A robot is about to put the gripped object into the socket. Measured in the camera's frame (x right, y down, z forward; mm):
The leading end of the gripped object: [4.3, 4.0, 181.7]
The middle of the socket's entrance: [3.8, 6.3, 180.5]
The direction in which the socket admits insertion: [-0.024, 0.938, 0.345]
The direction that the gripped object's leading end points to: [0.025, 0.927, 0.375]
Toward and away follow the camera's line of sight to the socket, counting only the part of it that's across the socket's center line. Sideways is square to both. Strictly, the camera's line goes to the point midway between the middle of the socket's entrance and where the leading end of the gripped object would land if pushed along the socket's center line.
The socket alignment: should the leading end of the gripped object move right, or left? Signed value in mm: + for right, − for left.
-0.4

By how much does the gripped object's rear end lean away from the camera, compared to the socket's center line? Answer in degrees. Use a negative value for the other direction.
-2

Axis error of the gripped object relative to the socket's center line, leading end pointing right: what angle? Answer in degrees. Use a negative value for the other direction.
3

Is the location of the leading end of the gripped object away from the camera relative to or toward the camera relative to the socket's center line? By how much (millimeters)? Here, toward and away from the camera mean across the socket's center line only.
away, 1.9 mm
